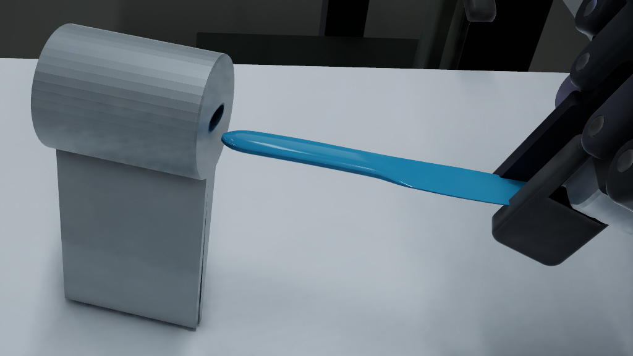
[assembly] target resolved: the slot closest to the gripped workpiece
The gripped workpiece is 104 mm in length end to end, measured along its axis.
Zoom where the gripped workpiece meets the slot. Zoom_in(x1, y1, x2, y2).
zoom_in(130, 0, 350, 220)
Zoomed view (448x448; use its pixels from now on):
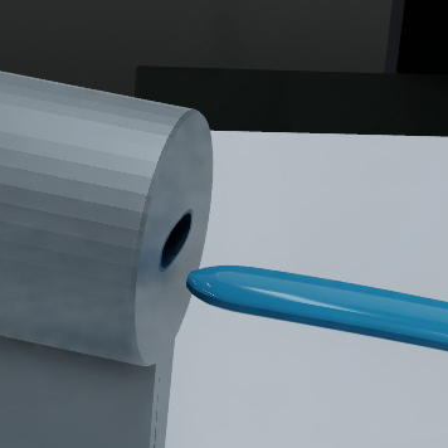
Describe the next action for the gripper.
Move the gripped workpiece 5.0 mm up in the image and 1.4 mm toward the camera. Then slide it straight in.
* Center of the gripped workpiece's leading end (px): x=189, y=279
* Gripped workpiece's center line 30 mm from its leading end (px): x=399, y=317
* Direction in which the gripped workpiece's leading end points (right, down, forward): [-0.98, -0.18, 0.11]
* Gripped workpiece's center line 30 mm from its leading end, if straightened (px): x=399, y=322
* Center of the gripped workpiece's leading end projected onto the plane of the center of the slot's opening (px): x=171, y=275
